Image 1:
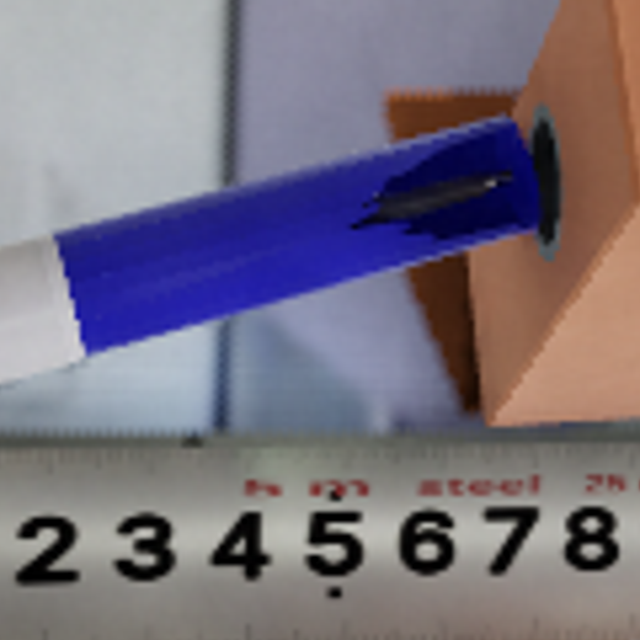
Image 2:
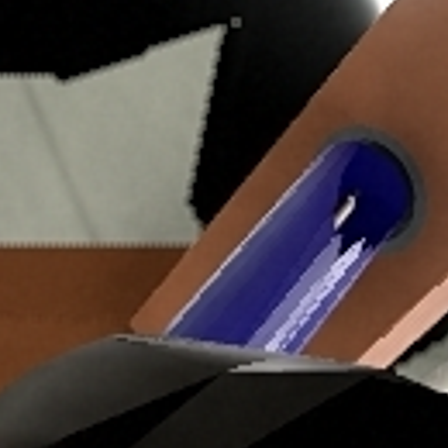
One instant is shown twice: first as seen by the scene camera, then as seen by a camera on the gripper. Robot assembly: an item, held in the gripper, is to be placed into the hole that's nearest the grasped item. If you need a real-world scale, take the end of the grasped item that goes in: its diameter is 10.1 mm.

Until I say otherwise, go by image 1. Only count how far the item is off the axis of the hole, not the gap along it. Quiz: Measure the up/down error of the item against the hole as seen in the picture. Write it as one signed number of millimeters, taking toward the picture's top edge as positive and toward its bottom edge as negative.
+0.8 mm

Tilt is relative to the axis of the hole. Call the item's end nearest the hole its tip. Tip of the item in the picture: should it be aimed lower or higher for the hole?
lower

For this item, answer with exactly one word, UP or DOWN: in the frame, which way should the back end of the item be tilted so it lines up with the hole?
UP

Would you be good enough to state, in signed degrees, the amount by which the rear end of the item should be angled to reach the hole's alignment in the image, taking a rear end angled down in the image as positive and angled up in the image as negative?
-12.5°

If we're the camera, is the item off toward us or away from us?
toward us

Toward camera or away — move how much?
1.5 mm away from the camera.

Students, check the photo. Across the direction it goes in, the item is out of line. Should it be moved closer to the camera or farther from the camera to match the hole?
Farther

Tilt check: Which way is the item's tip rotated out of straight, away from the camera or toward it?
The tip is rotated 5.9° away from the camera.
